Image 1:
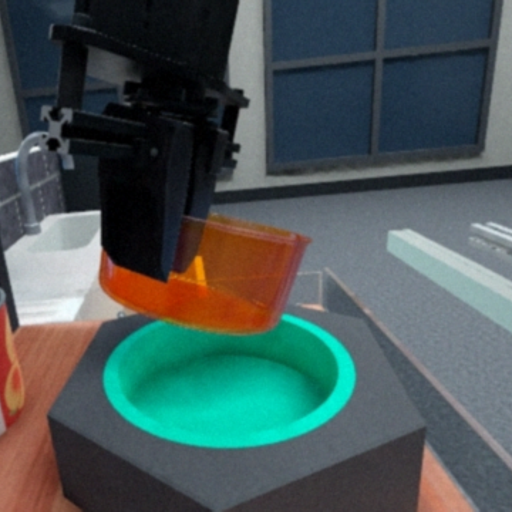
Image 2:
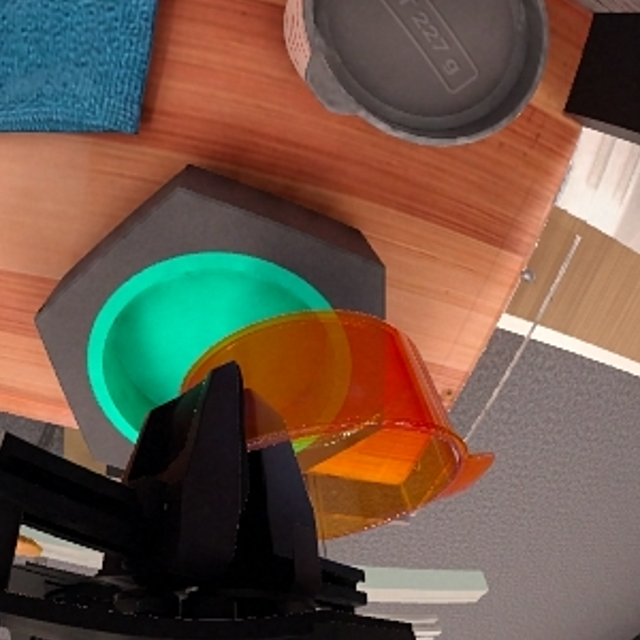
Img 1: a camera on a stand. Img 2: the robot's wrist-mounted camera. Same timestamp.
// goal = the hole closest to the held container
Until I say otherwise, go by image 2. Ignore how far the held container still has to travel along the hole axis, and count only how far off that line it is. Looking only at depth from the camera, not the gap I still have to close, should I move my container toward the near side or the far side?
Toward the far side.
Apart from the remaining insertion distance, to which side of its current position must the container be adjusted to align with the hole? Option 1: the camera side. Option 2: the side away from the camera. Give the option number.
2
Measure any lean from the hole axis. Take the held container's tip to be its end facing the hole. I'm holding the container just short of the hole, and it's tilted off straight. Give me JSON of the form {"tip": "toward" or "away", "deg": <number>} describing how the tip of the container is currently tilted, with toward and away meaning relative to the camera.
{"tip": "toward", "deg": 19}
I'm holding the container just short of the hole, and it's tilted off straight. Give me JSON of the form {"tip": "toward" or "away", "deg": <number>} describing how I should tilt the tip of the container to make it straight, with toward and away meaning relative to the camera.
{"tip": "away", "deg": 19}
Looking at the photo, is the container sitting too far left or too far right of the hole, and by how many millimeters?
Too far right, 27.3 mm
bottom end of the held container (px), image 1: (186, 303)
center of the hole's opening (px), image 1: (223, 359)
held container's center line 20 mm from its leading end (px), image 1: (197, 258)
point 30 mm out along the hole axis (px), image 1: (219, 288)
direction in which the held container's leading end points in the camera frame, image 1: [-0.21, 0.97, 0.16]
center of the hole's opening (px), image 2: (218, 378)
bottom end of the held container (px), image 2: (300, 387)
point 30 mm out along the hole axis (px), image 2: (216, 436)
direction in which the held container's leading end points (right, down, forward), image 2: [-0.08, -0.80, 0.59]
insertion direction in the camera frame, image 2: [0.02, -0.56, 0.83]
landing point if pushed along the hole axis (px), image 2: (296, 363)
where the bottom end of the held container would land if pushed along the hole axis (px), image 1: (189, 331)
